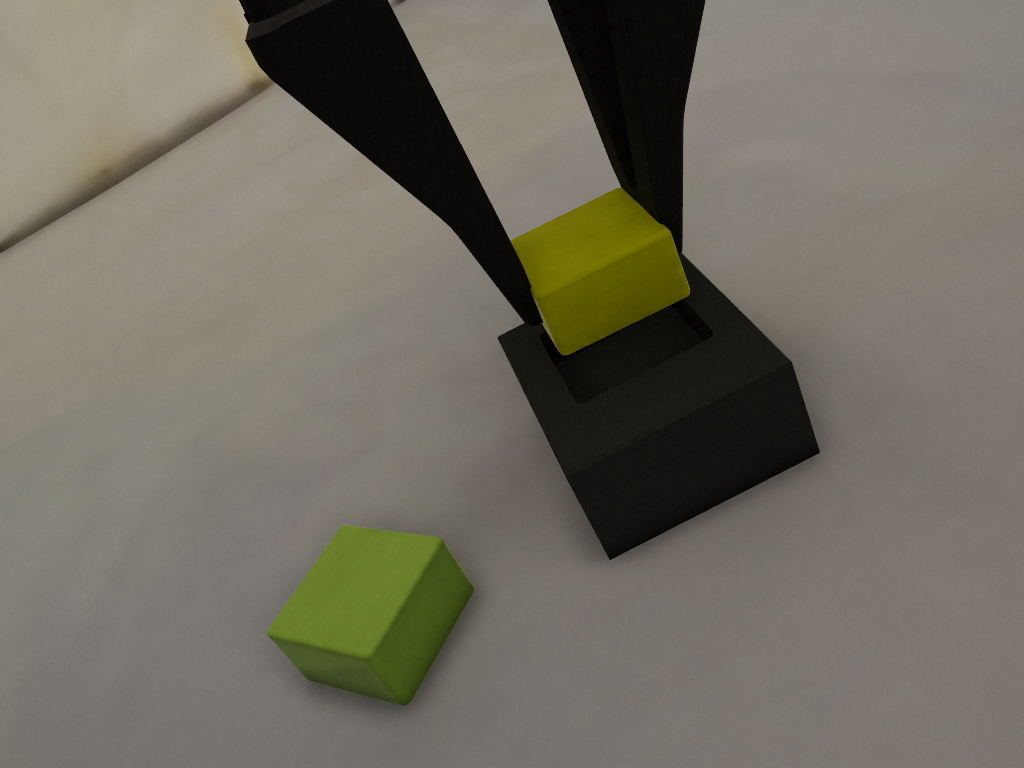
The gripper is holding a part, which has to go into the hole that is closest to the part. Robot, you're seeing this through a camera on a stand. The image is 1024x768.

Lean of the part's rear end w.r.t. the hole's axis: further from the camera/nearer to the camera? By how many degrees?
1° further
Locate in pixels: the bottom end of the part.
[605, 298]
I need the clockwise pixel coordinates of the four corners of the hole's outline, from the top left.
[537, 335], [659, 272], [716, 334], [578, 405]
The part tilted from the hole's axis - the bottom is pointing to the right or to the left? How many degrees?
1° left
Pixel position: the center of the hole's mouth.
[621, 335]
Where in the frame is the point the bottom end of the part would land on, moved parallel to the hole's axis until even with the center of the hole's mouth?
[619, 329]
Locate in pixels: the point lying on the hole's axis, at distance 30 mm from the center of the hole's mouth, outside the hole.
[569, 214]
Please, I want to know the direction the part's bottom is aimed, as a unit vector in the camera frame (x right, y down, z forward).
[0.37, 0.76, 0.53]
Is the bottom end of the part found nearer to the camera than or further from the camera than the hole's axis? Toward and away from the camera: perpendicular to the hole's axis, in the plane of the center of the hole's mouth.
Further
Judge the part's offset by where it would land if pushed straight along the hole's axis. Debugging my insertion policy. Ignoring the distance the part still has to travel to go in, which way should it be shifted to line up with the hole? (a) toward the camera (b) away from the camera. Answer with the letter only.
a
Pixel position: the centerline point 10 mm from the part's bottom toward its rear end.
[589, 257]
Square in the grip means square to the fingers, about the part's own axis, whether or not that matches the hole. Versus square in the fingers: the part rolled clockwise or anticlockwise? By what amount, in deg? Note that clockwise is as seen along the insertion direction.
0°
